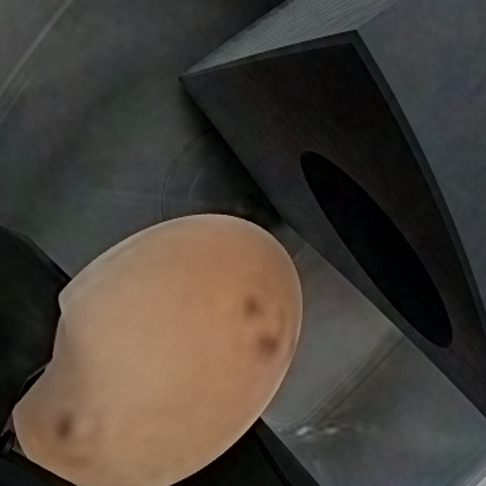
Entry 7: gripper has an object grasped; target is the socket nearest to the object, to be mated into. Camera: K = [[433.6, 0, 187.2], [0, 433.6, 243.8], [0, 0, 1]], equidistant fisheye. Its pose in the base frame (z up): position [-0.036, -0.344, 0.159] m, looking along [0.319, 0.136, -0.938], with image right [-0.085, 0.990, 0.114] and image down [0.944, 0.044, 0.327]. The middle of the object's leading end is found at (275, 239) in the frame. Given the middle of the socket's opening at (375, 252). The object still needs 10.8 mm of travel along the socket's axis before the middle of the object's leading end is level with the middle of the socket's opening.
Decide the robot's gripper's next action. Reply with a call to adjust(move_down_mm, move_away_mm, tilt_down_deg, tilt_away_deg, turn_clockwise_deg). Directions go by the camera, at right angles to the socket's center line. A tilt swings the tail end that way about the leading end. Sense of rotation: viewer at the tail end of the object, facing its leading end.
adjust(11.2, -2.2, -9, 5, 0)

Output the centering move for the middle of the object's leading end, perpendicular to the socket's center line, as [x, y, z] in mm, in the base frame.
[6.3, 5.8, 7.6]

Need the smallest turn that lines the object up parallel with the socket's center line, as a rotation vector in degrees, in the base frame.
[6, 6, -5]

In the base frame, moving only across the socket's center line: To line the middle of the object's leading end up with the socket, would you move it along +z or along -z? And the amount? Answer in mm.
+z, 8 mm
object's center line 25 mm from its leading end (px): (164, 352)
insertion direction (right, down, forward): [0.78, -0.61, -0.12]
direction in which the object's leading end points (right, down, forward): [0.70, -0.72, 0.00]
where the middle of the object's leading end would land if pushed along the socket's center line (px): (328, 197)
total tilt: 10°
